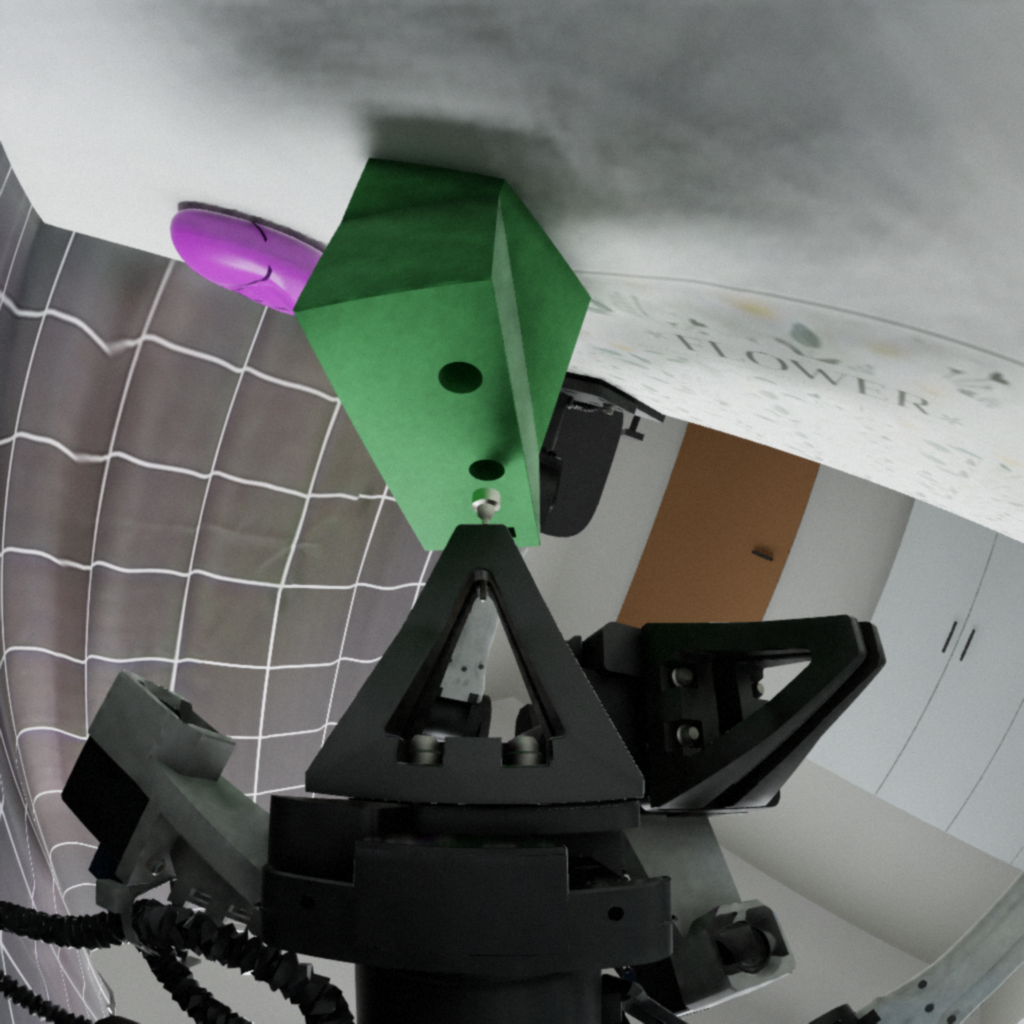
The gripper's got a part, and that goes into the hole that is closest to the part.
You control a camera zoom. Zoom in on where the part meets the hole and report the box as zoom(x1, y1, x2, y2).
zoom(450, 450, 550, 550)
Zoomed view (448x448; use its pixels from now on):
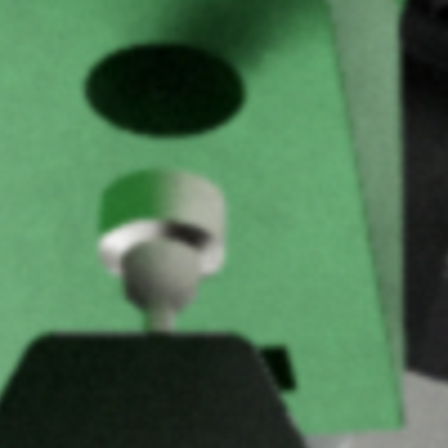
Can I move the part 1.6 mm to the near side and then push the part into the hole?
Yes. It's already straight, so go ahead.
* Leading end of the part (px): (163, 203)
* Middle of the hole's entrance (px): (164, 91)
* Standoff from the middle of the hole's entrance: 8.2 mm
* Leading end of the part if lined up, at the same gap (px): (159, 190)
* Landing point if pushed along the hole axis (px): (168, 105)
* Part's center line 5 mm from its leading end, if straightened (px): (160, 267)
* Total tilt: 1°
